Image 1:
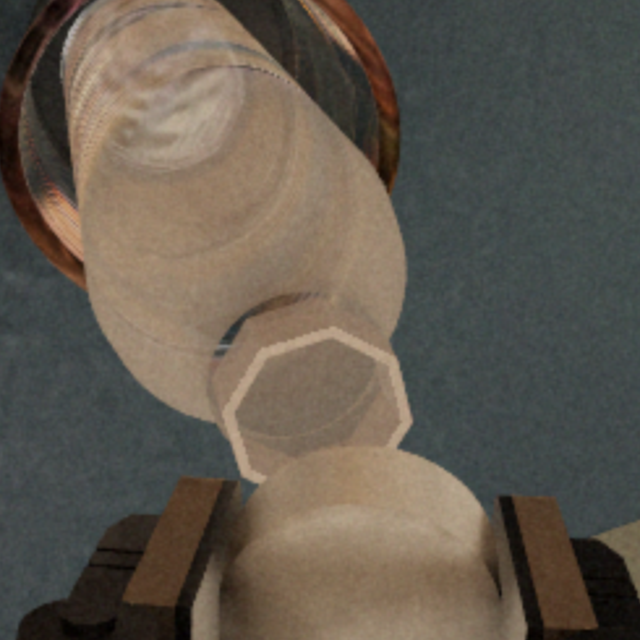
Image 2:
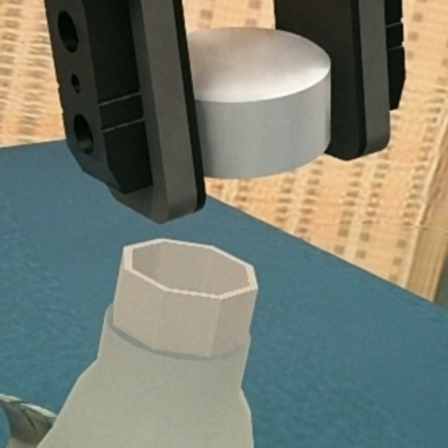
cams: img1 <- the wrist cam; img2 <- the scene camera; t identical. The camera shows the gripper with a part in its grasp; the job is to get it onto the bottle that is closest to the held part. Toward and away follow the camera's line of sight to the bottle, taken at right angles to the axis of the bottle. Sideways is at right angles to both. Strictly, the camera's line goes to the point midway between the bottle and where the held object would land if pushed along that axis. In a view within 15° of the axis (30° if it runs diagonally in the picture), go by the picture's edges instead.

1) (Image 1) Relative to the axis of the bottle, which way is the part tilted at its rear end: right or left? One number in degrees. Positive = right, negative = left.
-14

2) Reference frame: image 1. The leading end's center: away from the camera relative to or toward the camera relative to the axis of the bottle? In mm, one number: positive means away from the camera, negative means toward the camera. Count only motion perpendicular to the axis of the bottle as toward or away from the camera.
5.5

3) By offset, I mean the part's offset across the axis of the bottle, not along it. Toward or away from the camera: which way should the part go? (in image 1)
Toward the camera

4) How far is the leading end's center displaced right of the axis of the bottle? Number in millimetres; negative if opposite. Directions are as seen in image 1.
-2.7

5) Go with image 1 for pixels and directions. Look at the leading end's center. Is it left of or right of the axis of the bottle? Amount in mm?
left, 2.7 mm
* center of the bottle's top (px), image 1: (319, 418)
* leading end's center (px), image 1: (363, 564)
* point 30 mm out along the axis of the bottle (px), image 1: (375, 533)
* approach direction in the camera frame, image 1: [-0.22, -0.34, 0.91]
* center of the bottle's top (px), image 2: (190, 267)
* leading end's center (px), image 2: (237, 136)
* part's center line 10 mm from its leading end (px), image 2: (236, 80)
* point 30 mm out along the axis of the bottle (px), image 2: (222, 103)
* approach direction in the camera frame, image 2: [-0.19, 0.94, 0.27]
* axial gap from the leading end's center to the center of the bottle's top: 26.4 mm
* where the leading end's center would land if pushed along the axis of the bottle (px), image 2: (207, 282)
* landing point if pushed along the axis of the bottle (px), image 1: (316, 460)

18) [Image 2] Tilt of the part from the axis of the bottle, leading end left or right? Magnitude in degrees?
right, 12 deg
